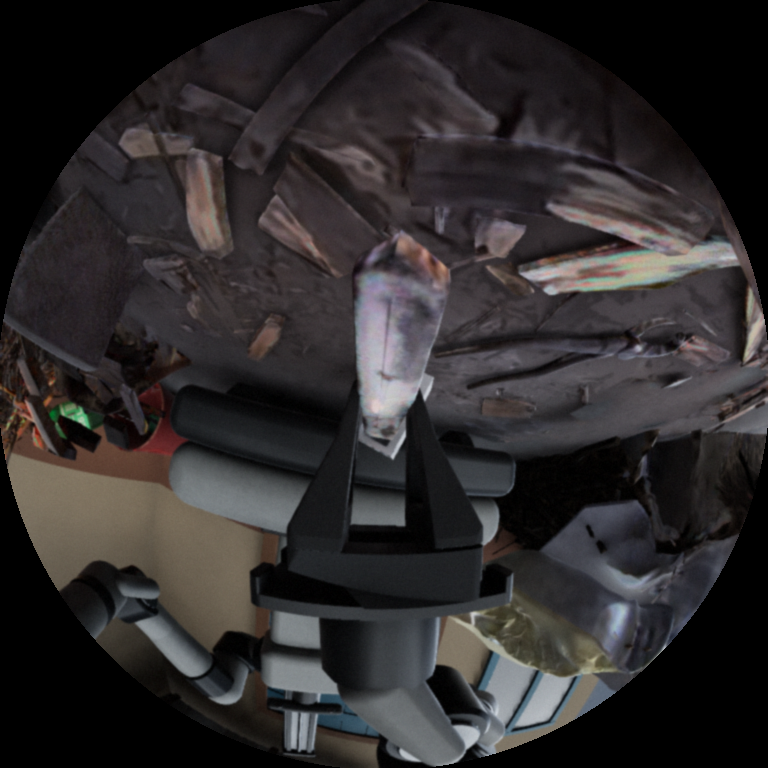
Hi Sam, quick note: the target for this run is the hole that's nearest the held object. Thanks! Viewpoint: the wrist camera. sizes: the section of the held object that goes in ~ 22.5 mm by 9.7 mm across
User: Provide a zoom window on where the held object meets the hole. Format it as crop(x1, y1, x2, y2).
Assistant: crop(330, 370, 430, 470)
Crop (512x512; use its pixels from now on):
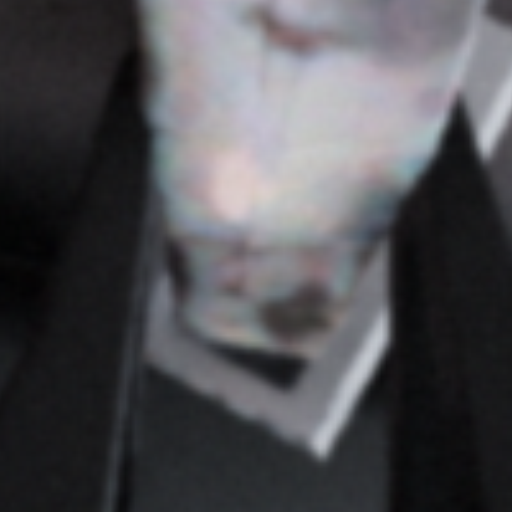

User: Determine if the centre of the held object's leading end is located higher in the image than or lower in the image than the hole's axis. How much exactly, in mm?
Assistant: Lower, 2 mm

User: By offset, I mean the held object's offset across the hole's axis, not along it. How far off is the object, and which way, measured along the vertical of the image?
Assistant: 2 mm toward the bottom

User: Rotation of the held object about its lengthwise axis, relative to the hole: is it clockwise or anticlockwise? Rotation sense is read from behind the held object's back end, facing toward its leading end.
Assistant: Anticlockwise

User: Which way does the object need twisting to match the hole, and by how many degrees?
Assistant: Clockwise, 19°

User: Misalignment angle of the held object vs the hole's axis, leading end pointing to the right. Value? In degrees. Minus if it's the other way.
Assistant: -8

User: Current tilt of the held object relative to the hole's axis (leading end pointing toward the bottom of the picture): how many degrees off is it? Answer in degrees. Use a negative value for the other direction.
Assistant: 2

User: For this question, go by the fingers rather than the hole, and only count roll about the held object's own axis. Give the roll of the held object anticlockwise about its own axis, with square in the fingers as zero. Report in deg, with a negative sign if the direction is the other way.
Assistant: -9

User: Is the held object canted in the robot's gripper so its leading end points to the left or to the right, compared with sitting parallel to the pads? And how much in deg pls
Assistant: Right, 2 deg

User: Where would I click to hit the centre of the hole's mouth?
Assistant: [236, 316]

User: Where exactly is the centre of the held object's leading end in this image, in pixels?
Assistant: [252, 319]

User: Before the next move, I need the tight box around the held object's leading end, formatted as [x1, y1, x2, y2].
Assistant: [181, 279, 320, 355]

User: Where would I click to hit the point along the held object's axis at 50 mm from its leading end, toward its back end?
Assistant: [265, 230]

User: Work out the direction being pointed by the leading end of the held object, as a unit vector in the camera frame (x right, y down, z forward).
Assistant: [-0.05, 0.38, 0.92]

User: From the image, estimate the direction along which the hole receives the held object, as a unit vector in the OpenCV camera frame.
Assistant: [0.09, 0.35, 0.93]

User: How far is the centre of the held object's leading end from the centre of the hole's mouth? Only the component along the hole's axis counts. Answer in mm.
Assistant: Hard to tell from nearly end-on: probably 0 to 19 mm. A look from the side would settle it.

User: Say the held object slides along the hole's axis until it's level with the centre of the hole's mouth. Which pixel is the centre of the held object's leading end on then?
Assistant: [259, 330]

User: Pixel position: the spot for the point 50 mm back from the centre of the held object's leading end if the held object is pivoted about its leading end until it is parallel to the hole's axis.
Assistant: [205, 246]
